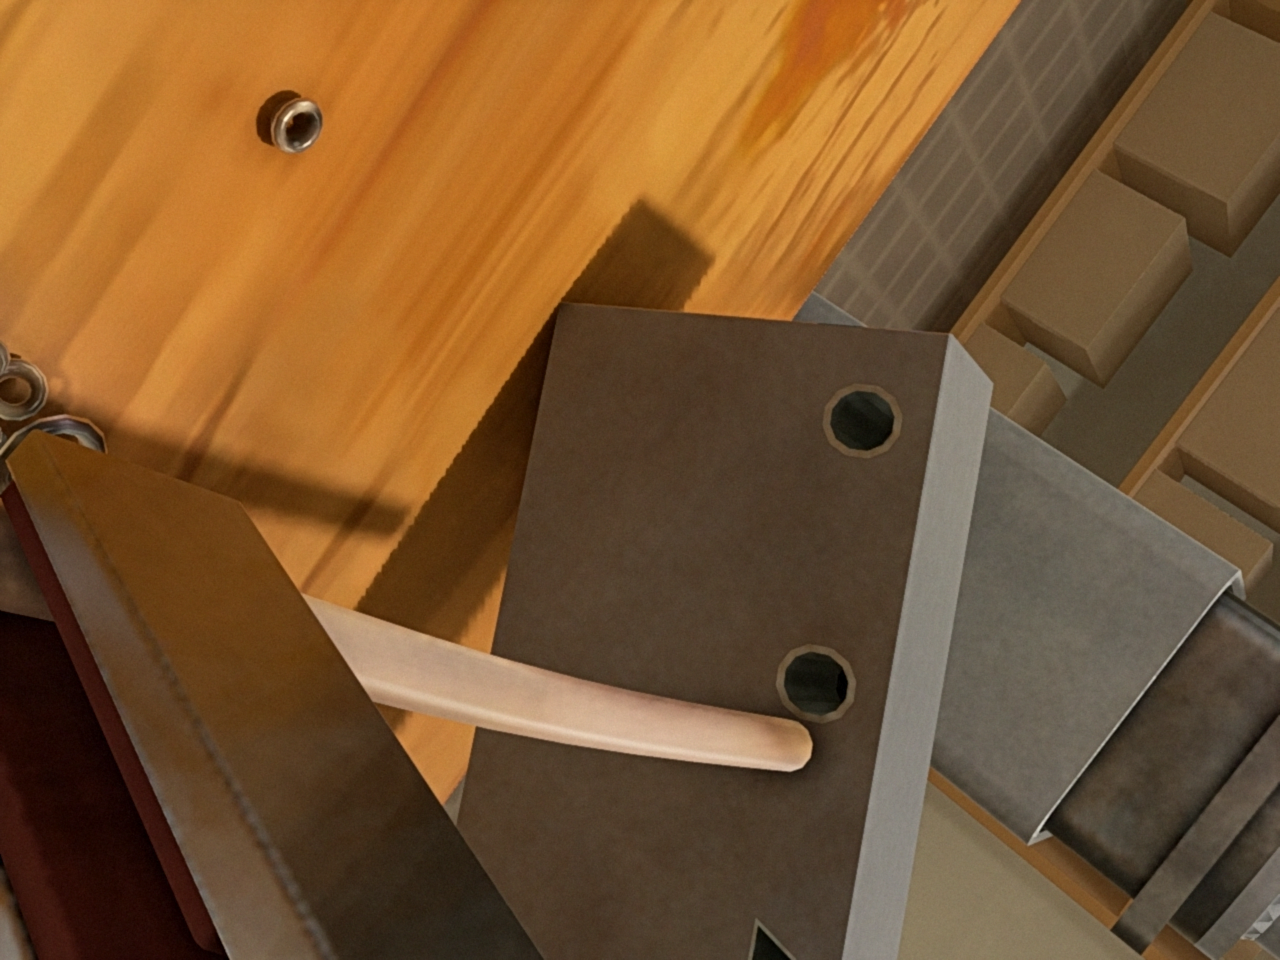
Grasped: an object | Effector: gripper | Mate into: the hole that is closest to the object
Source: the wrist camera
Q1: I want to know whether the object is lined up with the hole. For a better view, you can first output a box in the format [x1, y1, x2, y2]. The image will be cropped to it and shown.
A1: [640, 570, 920, 850]
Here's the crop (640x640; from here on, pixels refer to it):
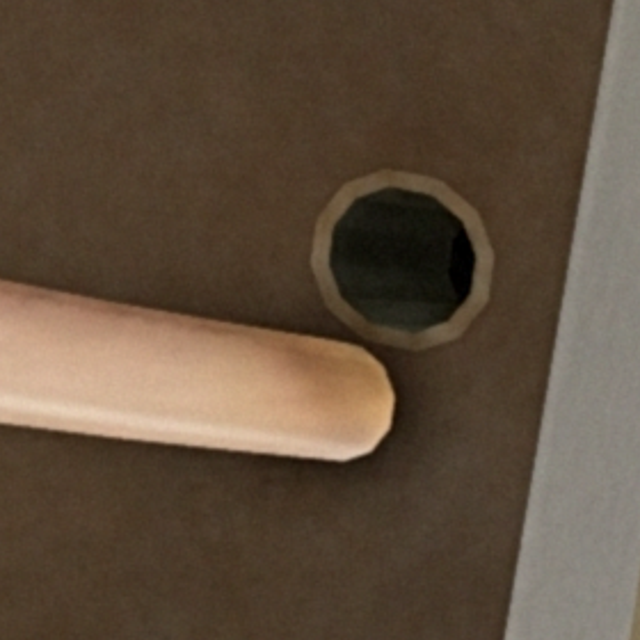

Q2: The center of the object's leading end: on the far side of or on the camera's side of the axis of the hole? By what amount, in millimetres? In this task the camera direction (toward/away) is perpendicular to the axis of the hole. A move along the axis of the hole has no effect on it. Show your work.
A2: Leading end at [340, 400], hole at [401, 259]
Gap along the axis ≈ 3.9 mm
Pushed straight in, it lands at [357, 400]
Its miss has a component of 42.6 px away from the camera
Scale that way ≈ 12.58 px/mm
Offset = 42.6 / 12.58 = 3.4 mm
Answer: far side, 3.4 mm

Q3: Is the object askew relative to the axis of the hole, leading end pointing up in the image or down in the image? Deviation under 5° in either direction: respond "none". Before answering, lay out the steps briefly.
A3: Leading end at [340, 400]
30 mm back along its center line: [158, 377]
If it were straight, that would be at [194, 405]
The difference has a component of 26.3 px up in the image
At about 15.27 px/mm, that's 26.3 / 15.27 = 1.7 mm
Its back end leans asin(1.7 / 30) = 3° that way, so its leading end points down in the image
Answer: none

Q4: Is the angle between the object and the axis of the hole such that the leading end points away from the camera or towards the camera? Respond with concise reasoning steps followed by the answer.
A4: If it were straight, the object would be seen about 19° from end-on
It's seen about 24° from end-on
Its back end leans 24 - 19 = 5° away from the camera, so its leading end points towards the camera
Answer: towards

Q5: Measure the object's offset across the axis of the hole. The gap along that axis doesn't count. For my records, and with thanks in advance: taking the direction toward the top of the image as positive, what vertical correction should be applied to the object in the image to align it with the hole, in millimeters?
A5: +10.7 mm

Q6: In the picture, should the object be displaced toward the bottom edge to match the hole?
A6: No

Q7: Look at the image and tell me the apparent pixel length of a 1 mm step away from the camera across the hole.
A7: 12.6

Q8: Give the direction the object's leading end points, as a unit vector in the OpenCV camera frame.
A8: [0.50, 0.22, 0.84]
